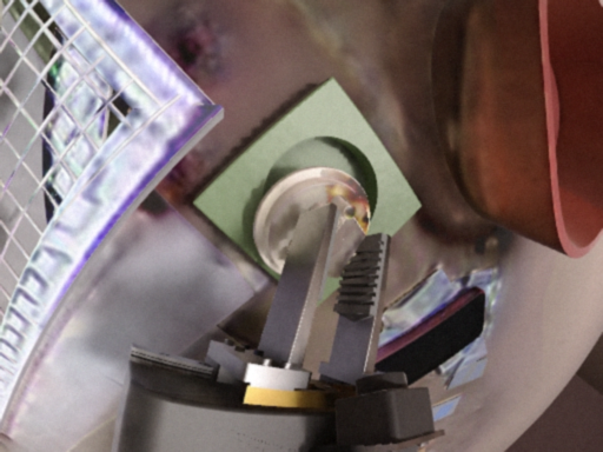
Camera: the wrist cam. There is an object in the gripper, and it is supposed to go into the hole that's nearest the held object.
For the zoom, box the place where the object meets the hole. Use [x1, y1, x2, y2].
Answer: [100, 110, 420, 430]
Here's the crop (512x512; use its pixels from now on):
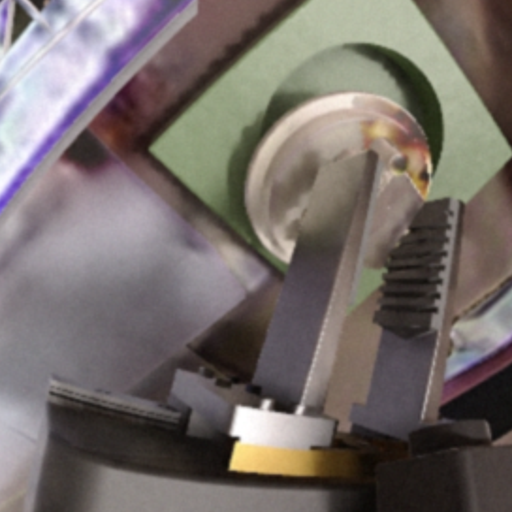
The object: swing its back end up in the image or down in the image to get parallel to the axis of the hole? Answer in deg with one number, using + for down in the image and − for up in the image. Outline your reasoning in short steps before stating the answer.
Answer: Leading end at (340, 184)
20 mm back along its center line: (362, 211)
If it were straight, that would be at (360, 203)
The difference has a component of 8.1 px down in the image
At about 3.02 px/mm, that's 8.1 / 3.02 = 2.7 mm
Its back end leans asin(2.7 / 20) = 8° that way, so its leading end points up in the image
Answer: -8
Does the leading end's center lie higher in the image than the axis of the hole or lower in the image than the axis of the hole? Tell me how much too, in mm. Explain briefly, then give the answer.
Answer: Leading end at (340, 184), hole at (358, 141)
Gap along the axis ≈ 7.0 mm
Pushed straight in, it lands at (335, 178)
Its miss has a component of 35.5 px down in the image
Scale that way ≈ 2.69 px/mm
Offset = 35.5 / 2.69 = 13.2 mm
Answer: lower, 13.2 mm
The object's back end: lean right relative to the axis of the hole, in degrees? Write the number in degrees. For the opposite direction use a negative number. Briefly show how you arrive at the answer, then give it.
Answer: Leading end at (340, 184)
20 mm back along its center line: (362, 211)
If it were straight, that would be at (360, 203)
The difference has a component of 2.8 px right
At about 3.05 px/mm, that's 2.8 / 3.05 = 0.9 mm
Its back end leans asin(0.9 / 20) = 3° that way, so its leading end points left
Answer: 3
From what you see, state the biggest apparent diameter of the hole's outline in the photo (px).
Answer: 194 px
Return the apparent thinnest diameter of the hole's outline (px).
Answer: 179 px
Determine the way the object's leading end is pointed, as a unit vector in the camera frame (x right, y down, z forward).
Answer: [-0.31, -0.42, 0.85]
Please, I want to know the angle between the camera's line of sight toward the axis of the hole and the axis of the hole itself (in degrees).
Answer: 23 deg
